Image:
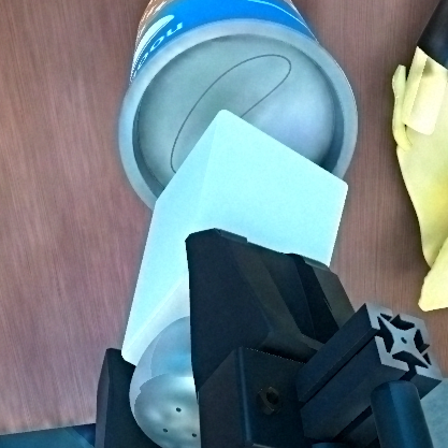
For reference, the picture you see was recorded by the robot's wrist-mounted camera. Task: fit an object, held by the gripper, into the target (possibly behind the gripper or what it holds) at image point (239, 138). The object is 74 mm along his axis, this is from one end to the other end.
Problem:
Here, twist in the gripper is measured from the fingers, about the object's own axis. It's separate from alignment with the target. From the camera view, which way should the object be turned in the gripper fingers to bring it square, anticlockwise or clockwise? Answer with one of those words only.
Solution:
anticlockwise

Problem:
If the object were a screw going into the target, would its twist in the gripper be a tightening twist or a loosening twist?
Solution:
It would be a tightening twist of 2 degrees.

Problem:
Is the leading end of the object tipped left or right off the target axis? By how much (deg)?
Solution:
right, 16°

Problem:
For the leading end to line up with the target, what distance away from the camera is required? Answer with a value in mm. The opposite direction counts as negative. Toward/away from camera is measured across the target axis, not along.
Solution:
-3

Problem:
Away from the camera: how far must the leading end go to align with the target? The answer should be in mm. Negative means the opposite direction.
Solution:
-3

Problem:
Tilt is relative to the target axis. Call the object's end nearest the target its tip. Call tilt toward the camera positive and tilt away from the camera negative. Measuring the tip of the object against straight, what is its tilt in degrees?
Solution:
+3°

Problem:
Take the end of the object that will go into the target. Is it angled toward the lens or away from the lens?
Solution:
Toward the lens

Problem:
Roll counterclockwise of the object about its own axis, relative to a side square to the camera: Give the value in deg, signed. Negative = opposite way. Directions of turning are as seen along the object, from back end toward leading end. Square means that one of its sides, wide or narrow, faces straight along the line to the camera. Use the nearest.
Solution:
-21

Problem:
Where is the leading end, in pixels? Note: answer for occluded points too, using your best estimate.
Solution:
(249, 192)

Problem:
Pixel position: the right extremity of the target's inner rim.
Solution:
(342, 111)

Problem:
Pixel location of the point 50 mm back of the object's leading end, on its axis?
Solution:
(216, 335)

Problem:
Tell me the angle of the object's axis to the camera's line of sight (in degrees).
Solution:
36°

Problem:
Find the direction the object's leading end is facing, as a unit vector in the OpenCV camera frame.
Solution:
[0.14, -0.56, 0.81]

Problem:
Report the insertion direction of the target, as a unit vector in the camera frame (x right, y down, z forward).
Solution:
[-0.11, -0.48, 0.87]

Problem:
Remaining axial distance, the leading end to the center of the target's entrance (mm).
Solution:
25 mm

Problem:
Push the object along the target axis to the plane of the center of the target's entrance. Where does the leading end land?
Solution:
(239, 149)

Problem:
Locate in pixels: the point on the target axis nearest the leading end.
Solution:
(250, 180)
